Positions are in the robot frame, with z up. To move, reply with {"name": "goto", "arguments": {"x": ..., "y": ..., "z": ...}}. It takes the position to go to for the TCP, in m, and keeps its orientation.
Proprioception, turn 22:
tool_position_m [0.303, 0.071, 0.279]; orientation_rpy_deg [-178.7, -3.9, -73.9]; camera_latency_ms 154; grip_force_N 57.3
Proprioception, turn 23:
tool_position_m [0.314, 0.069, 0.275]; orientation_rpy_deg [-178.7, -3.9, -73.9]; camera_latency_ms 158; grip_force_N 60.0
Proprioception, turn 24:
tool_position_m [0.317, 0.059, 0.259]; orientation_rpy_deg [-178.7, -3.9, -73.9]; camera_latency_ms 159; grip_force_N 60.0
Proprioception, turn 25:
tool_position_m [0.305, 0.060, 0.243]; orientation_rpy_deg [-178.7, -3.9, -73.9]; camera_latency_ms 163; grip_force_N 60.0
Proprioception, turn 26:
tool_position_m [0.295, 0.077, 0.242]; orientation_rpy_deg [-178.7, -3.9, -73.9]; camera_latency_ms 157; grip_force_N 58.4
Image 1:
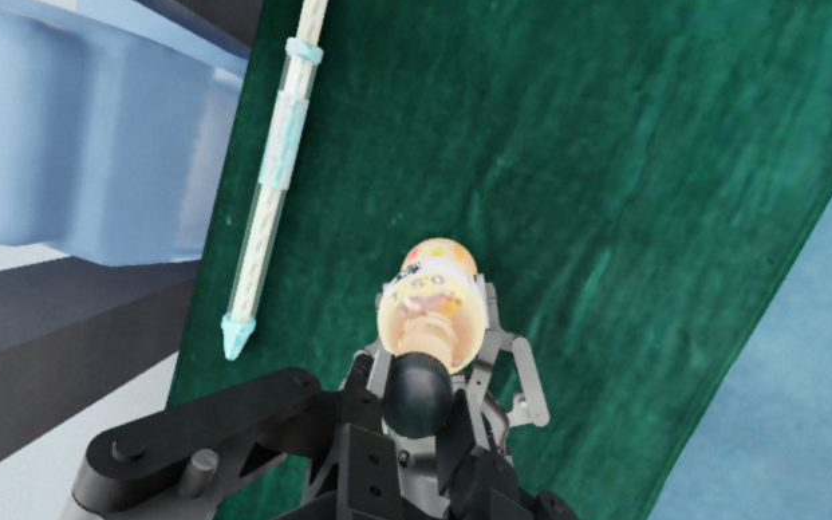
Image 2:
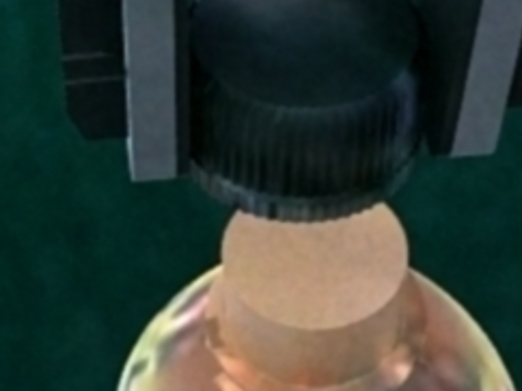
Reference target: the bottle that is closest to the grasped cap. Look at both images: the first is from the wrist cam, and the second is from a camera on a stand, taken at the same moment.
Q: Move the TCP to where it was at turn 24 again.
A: {"name": "goto", "arguments": {"x": 0.317, "y": 0.059, "z": 0.259}}
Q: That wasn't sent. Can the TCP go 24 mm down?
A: {"name": "goto", "arguments": {"x": 0.295, "y": 0.077, "z": 0.218}}
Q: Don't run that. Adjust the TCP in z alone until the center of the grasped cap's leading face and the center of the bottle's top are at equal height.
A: {"name": "goto", "arguments": {"x": 0.295, "y": 0.077, "z": 0.215}}
